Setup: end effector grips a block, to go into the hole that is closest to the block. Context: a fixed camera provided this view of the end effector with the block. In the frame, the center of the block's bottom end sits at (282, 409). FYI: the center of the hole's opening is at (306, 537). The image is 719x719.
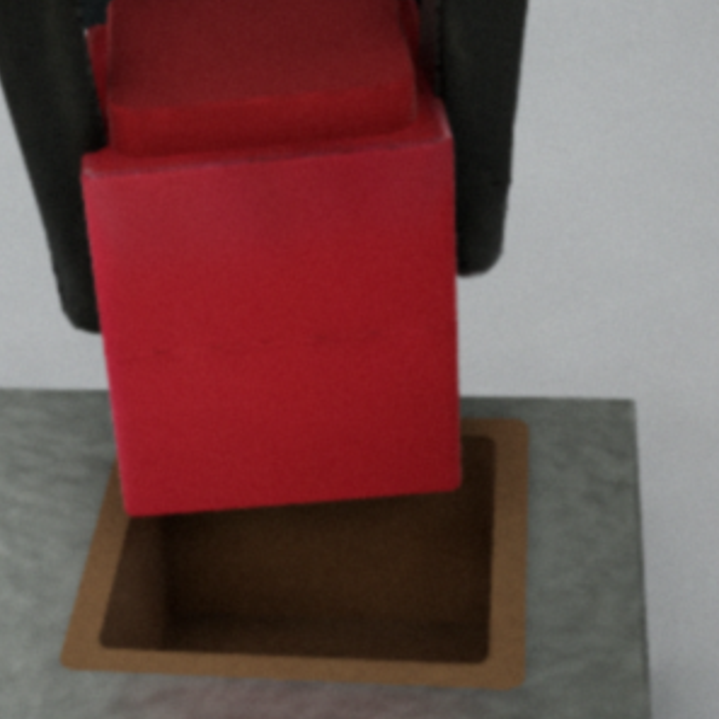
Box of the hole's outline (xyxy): [96, 428, 496, 665]
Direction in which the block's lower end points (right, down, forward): [0.12, 0.82, 0.56]
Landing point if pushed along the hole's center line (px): (285, 458)
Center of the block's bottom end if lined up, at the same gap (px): (303, 486)
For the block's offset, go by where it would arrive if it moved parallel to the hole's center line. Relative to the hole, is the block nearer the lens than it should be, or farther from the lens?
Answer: Farther
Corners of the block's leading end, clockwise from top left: (124, 338), (424, 311), (462, 490), (124, 518)
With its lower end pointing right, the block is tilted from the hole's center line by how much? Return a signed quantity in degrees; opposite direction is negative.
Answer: 1
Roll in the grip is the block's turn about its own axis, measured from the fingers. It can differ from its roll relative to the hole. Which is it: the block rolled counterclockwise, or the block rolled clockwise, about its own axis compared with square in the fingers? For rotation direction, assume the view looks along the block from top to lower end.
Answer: Clockwise
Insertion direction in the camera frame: [0.10, 0.82, 0.56]
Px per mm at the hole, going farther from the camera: 6.4
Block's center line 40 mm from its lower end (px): (253, 40)
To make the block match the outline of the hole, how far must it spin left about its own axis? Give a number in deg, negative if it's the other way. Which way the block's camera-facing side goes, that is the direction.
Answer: 9
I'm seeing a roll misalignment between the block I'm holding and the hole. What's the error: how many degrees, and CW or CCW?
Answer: 9° CCW
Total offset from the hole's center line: 13.2 mm
